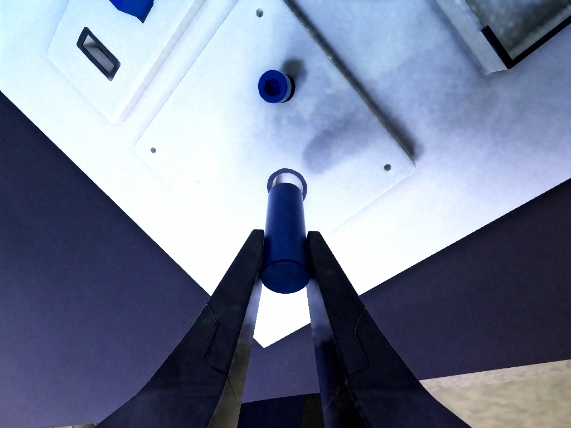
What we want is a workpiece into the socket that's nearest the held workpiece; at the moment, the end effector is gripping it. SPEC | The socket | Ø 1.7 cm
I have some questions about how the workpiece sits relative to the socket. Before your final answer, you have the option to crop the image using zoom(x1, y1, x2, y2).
zoom(210, 90, 390, 270)
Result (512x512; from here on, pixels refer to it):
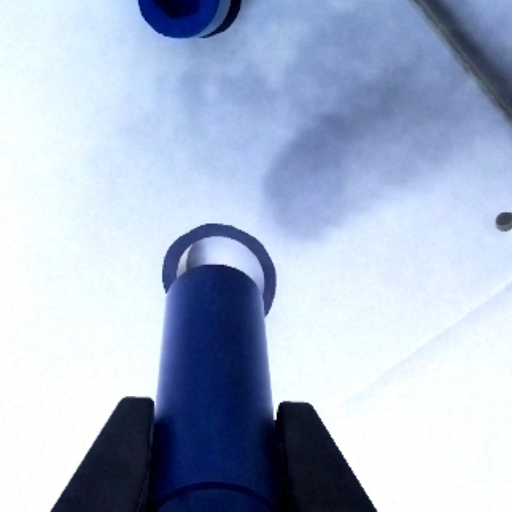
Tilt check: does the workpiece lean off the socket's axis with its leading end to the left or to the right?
left
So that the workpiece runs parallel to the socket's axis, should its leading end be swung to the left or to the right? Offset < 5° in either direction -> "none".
right
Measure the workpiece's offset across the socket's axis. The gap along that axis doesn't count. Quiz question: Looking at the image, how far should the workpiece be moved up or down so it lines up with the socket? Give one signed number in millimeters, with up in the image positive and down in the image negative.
-2.5 mm
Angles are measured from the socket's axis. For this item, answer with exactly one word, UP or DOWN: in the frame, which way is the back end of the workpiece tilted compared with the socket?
DOWN
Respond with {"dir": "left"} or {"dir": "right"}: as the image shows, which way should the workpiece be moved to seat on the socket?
{"dir": "left"}
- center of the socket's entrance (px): (219, 281)
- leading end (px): (214, 305)
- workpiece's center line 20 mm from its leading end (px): (213, 379)
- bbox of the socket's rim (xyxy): [175, 236, 264, 323]
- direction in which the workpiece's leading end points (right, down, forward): [0.01, -0.57, 0.82]
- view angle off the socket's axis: 21.4°
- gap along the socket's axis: 20.9 mm
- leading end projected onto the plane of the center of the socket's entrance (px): (239, 269)
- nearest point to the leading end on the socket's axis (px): (191, 318)
